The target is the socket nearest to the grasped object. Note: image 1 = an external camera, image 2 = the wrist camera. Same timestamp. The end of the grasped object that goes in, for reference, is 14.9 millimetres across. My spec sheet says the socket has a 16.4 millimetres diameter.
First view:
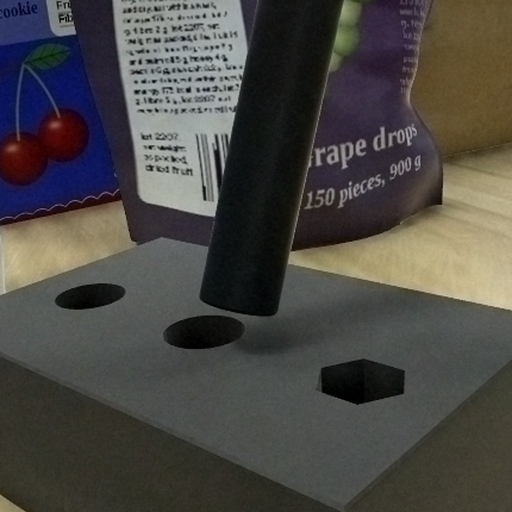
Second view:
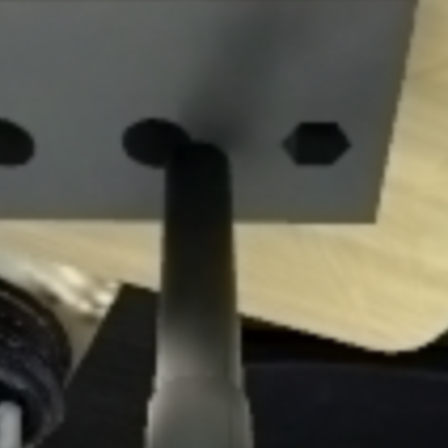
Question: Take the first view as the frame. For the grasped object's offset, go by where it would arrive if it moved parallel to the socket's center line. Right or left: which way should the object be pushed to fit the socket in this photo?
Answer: It should be pushed to the left.
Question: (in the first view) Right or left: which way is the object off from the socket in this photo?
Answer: It's off to the right.
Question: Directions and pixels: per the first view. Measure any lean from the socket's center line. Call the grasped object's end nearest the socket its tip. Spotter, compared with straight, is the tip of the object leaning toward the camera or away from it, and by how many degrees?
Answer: Toward the camera, 12°
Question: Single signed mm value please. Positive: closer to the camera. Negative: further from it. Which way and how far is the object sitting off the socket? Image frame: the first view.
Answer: 7.2
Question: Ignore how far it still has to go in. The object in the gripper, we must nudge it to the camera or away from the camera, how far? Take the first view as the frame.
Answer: Away from the camera, 7.2 mm.
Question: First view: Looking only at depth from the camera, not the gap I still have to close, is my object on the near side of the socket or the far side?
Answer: It's on the near side.
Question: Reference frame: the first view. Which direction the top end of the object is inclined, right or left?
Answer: It is inclined to the right.
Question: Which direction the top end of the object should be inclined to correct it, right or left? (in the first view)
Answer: It should be inclined to the left.
